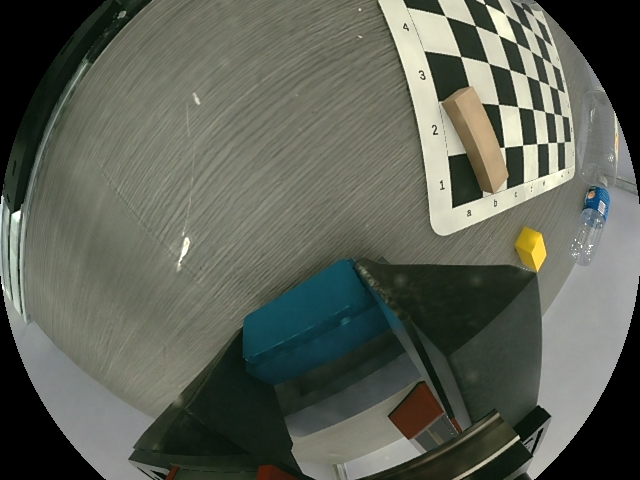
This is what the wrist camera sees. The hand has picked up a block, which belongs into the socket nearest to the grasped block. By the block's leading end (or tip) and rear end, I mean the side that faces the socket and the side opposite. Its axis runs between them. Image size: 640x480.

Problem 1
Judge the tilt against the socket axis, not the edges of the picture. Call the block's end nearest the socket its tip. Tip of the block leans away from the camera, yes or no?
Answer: Yes
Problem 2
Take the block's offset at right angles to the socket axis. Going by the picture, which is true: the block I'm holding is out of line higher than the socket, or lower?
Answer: higher
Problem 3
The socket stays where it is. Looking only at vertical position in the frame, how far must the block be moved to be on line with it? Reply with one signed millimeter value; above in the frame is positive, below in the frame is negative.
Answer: -5 mm
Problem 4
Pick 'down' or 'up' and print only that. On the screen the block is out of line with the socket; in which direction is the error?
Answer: up
